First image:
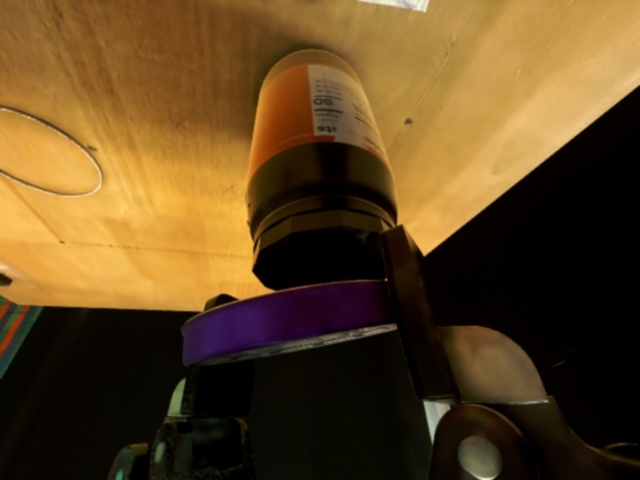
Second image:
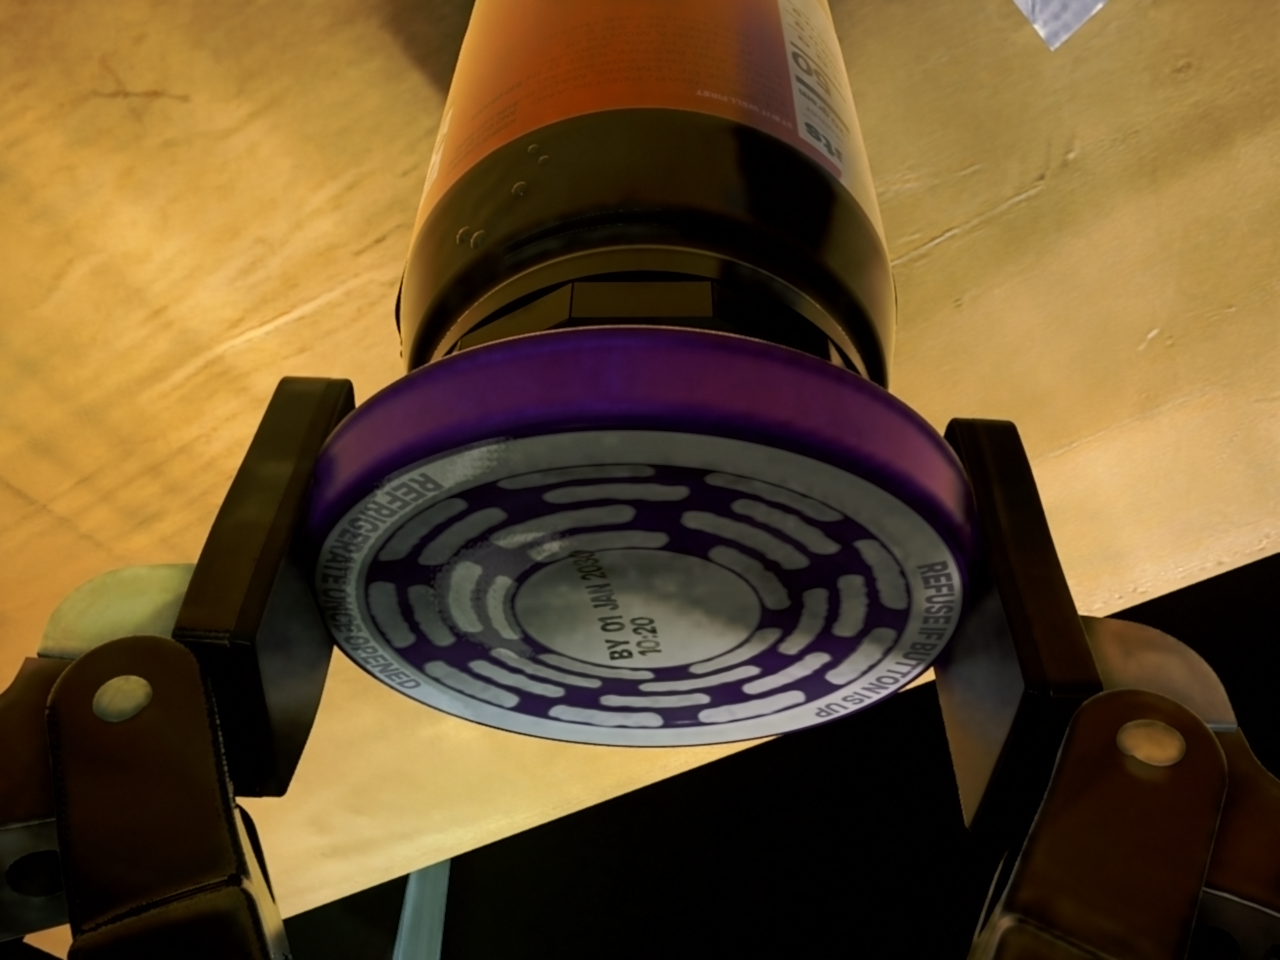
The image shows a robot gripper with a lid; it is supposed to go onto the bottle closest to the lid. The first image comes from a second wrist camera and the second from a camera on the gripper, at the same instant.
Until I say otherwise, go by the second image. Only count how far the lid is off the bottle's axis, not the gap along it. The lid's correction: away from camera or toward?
Away from the camera.
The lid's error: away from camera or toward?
Toward the camera.
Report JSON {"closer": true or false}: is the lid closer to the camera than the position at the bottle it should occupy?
{"closer": true}
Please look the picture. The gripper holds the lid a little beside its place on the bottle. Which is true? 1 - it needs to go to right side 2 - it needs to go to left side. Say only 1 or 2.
1
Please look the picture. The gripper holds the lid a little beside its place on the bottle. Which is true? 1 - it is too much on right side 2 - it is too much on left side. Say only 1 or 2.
2
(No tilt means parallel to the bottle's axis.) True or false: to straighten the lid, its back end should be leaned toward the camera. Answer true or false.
true
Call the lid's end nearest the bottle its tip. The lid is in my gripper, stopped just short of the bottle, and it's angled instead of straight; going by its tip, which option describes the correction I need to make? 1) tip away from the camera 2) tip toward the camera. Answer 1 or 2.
1
